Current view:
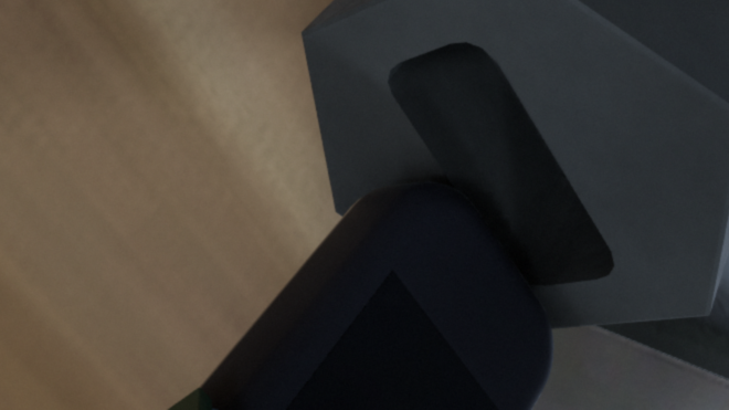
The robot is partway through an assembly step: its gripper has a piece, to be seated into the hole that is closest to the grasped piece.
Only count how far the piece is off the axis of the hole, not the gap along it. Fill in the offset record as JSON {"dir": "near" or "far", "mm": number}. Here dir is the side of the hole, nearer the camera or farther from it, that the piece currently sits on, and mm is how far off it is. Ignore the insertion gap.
{"dir": "far", "mm": 23.0}

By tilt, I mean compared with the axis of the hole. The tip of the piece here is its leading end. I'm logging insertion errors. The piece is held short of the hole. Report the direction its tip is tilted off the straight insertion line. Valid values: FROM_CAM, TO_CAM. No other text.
TO_CAM

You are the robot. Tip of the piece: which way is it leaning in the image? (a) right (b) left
a

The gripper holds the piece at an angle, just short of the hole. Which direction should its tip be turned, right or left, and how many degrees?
Left, 4 degrees
